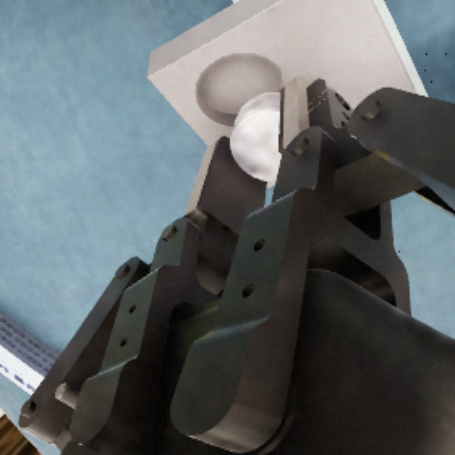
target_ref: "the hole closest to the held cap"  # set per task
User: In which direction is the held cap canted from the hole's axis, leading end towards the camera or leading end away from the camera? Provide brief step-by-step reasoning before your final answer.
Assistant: Leading end at (277, 130)
10 mm back along its center line: (273, 144)
If it were straight, that would be at (283, 150)
The difference has a component of 6.1 px towards the camera
At about 2.27 px/mm, that's 6.1 / 2.27 = 2.7 mm
Its back end leans asin(2.7 / 10) = 16° that way, so its leading end points away from the camera
Answer: Away

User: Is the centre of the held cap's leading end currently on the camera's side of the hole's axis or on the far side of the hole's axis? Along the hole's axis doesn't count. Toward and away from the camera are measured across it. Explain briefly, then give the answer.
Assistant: Leading end at (277, 130), hole at (241, 92)
Gap along the axis ≈ 10.1 mm
Pushed straight in, it lands at (272, 111)
Its miss has a component of 26.3 px away from the camera
Scale that way ≈ 2.3 px/mm
Offset = 26.3 / 2.3 = 11.4 mm
Answer: Far side

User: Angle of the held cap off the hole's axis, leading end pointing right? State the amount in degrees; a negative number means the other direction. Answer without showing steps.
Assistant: 14

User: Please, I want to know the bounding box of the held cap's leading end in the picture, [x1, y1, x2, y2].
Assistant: [235, 91, 319, 165]

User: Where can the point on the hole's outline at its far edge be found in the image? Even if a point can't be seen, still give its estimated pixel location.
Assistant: (249, 125)

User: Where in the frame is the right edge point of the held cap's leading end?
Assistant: (319, 124)

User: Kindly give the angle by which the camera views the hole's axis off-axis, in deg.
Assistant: 36
